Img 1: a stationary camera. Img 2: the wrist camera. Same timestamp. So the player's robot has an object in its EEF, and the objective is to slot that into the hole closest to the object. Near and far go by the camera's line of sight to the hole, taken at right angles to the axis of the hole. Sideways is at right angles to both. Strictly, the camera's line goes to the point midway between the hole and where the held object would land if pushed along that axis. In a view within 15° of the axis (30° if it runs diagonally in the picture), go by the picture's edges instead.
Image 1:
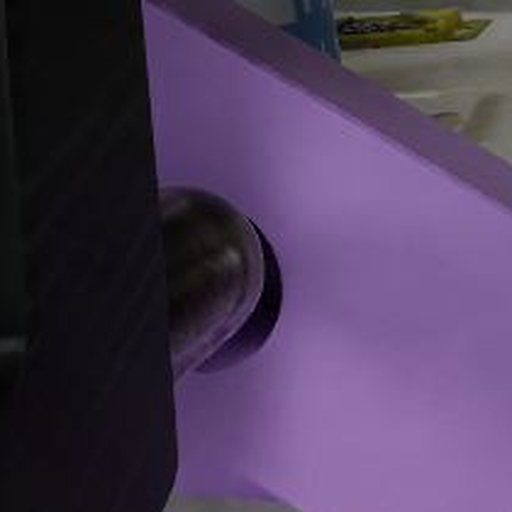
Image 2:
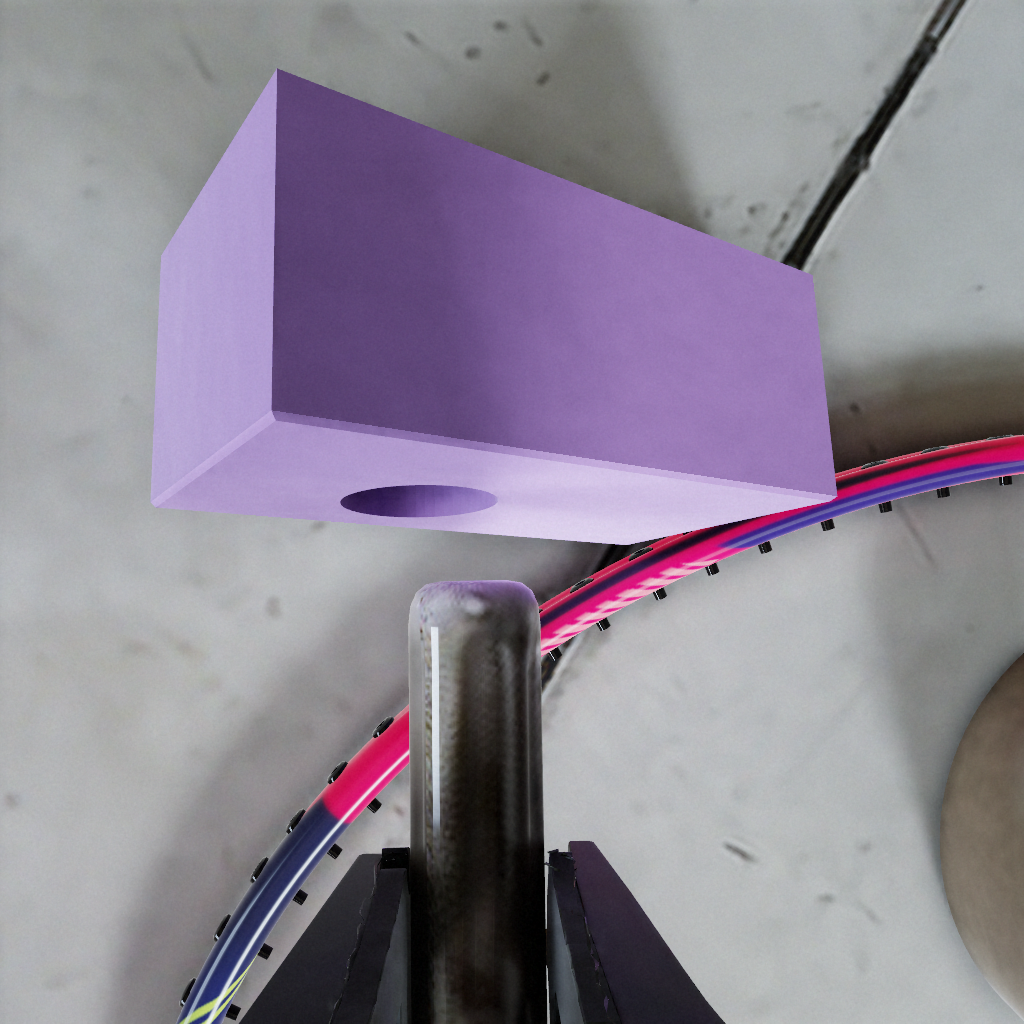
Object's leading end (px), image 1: [201, 254]
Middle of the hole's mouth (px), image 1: [196, 285]
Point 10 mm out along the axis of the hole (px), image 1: [138, 311]
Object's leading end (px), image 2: [474, 580]
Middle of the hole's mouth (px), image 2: [420, 502]
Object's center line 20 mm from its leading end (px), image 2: [476, 780]
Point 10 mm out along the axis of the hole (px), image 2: [421, 594]
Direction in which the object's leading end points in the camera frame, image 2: [-0.02, -1.00, 0.07]
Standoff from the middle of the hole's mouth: 9.3 mm
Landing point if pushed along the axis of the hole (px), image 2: [471, 492]
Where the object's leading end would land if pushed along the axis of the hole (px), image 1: [248, 236]
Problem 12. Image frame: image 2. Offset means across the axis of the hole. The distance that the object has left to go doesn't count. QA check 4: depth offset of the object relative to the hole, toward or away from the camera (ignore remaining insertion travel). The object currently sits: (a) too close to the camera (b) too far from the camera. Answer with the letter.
a
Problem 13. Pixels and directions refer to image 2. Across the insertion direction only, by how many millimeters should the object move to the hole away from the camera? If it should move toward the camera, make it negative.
+4.7 mm
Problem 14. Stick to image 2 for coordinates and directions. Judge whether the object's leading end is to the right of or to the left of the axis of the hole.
Right
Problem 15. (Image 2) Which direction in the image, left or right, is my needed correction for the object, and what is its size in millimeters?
Left, 5.5 mm
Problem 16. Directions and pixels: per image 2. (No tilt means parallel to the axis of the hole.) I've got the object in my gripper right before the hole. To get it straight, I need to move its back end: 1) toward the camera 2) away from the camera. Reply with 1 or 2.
1
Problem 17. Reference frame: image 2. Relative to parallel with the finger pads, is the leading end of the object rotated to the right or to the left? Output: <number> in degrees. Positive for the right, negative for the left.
0
